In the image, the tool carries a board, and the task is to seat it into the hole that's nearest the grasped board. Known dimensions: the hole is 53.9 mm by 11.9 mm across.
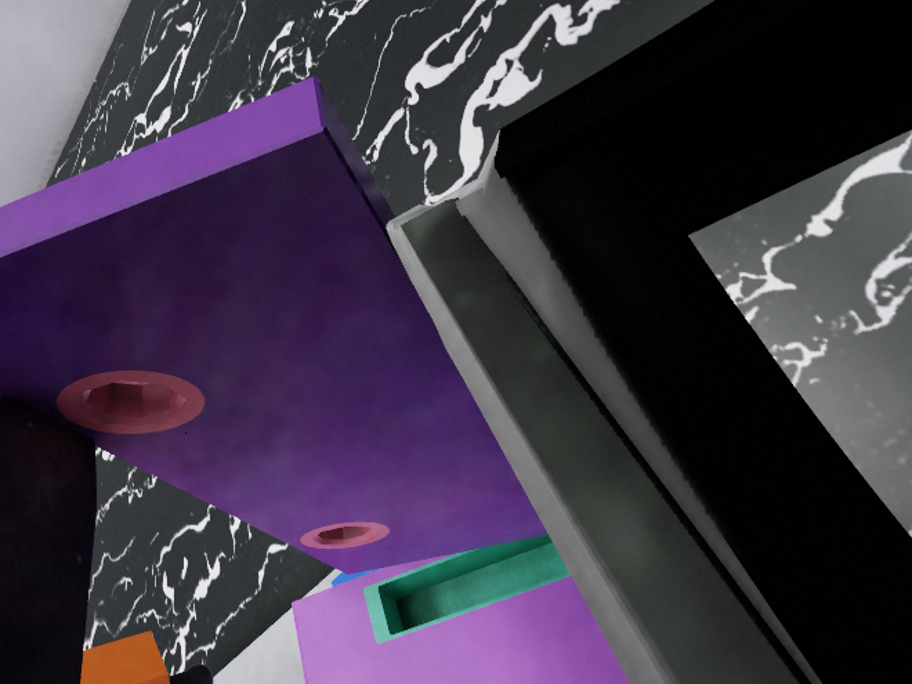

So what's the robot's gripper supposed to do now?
Tilt the board's tail end 5.5° toward the top of the picture, pivoting on its leading end. Turn it 8.4° counterclockwise, as seen from its tail end. Then slide it straight in.
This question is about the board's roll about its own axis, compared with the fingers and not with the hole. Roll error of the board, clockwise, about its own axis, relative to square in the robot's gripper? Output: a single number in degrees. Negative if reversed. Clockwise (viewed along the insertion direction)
9.3
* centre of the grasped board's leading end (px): (447, 540)
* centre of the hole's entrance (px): (484, 574)
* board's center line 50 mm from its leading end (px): (372, 475)
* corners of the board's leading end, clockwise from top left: (343, 547), (554, 503), (563, 532), (347, 575)
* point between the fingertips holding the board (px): (194, 295)
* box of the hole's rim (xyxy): [377, 511, 603, 635]
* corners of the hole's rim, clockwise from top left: (377, 586), (579, 511), (603, 560), (390, 635)
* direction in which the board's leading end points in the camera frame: [0.42, 0.51, 0.75]
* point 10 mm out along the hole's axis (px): (473, 562)
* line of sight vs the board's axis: 17.8°
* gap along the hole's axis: 27.3 mm
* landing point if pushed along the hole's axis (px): (480, 575)
